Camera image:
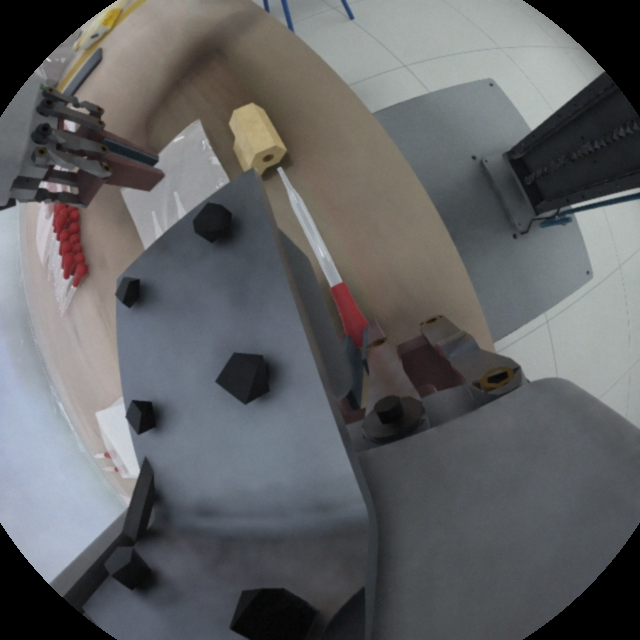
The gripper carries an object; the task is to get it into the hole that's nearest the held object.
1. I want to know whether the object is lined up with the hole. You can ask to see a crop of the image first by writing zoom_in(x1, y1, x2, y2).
zoom_in(230, 140, 330, 240)
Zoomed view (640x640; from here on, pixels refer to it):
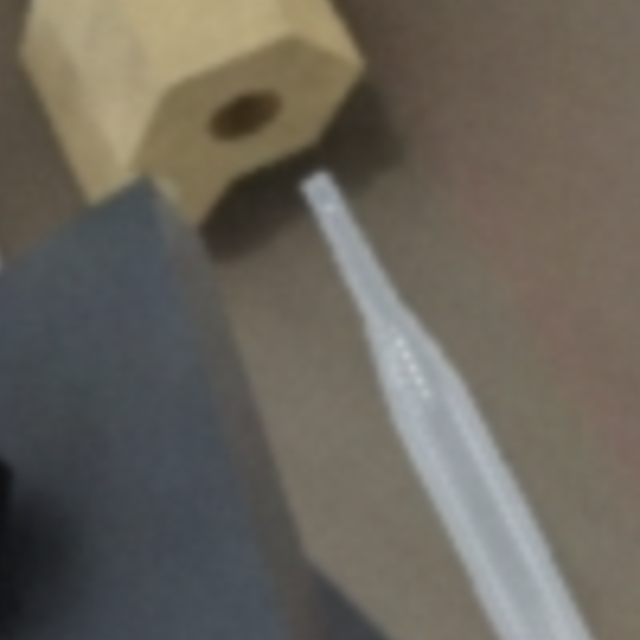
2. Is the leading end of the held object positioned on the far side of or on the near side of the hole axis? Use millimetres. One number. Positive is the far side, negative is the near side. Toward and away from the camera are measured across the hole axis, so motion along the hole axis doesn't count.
0.3
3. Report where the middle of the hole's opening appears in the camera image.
(244, 116)
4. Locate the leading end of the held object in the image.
(315, 182)
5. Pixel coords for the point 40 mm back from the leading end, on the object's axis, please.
(495, 537)
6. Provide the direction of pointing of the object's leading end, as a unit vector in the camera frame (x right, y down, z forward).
[-0.43, -0.90, -0.11]
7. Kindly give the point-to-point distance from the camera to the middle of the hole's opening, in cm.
17.0 cm
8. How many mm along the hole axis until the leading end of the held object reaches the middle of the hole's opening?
10.3 mm
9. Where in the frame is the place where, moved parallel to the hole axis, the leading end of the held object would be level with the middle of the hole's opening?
(274, 103)
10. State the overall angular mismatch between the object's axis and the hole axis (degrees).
1°
